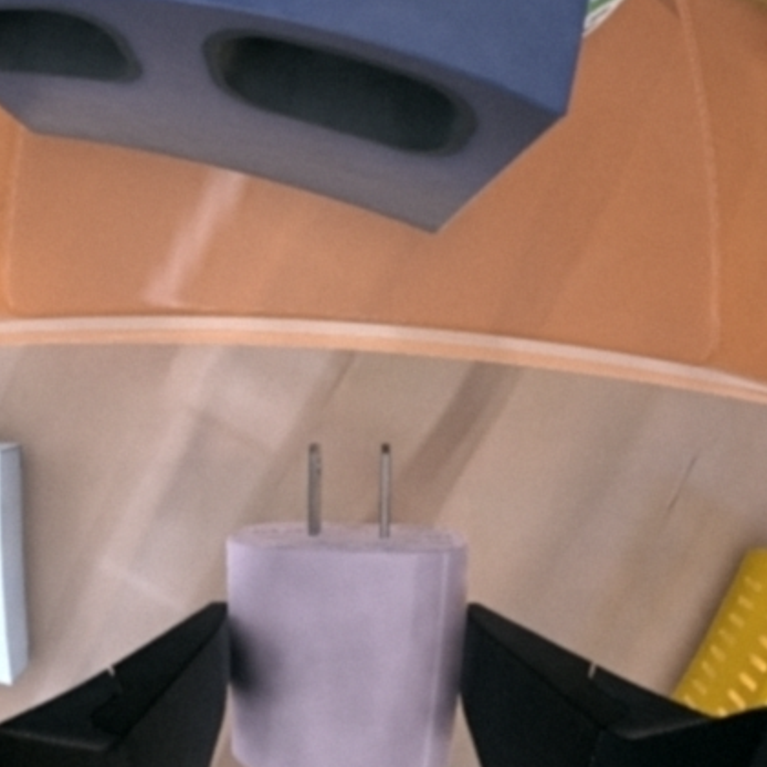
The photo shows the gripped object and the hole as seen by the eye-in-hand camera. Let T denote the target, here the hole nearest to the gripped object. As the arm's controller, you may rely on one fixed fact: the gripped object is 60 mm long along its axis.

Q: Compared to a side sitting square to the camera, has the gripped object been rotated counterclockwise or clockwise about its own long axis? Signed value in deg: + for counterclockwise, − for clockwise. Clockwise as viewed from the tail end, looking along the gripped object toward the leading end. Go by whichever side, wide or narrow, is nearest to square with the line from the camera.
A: 6

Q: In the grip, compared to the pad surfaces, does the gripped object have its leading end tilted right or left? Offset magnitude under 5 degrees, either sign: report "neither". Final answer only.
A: neither

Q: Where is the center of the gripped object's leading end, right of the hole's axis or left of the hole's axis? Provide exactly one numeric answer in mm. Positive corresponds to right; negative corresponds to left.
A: 21.7

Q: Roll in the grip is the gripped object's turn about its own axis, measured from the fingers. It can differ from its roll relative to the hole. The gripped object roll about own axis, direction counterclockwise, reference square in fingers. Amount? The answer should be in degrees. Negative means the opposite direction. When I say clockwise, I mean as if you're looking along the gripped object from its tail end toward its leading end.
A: 10

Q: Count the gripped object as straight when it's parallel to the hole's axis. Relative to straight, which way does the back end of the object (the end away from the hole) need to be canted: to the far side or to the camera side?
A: Far side

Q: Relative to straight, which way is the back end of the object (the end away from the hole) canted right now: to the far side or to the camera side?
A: Camera side

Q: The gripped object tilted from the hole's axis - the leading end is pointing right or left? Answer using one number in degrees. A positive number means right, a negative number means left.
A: -18
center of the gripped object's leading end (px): (350, 442)
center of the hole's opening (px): (336, 95)
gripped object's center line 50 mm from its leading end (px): (344, 703)
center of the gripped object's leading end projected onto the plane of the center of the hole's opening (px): (449, 135)
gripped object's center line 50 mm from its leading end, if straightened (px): (265, 678)
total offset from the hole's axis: 21.7 mm
